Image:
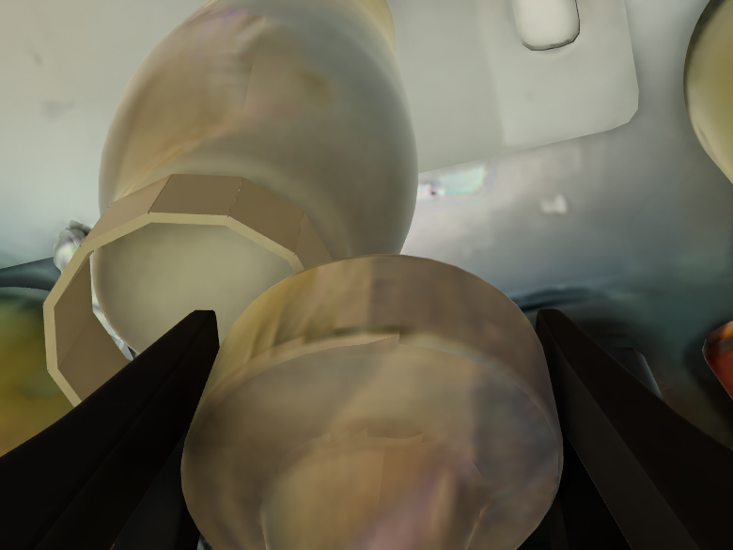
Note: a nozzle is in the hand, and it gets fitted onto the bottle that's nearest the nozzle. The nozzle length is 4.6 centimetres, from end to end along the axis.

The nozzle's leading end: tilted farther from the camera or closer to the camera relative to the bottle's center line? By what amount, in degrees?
Closer, 5°
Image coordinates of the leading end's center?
[380, 384]
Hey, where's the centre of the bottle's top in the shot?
[188, 342]
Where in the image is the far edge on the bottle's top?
[173, 460]
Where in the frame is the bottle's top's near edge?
[206, 212]
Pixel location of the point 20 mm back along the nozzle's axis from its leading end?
[381, 510]
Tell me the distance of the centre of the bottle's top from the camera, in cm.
11.8 cm
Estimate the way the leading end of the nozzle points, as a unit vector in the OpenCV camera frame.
[-0.05, -0.36, 0.93]
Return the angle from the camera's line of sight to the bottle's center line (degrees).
35°
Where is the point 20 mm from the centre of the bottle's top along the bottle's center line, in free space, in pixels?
[150, 445]
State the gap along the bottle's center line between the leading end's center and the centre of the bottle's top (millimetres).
4.7 mm
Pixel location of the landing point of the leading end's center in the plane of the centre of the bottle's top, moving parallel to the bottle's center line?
[380, 363]
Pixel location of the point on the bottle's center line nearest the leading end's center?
[181, 363]
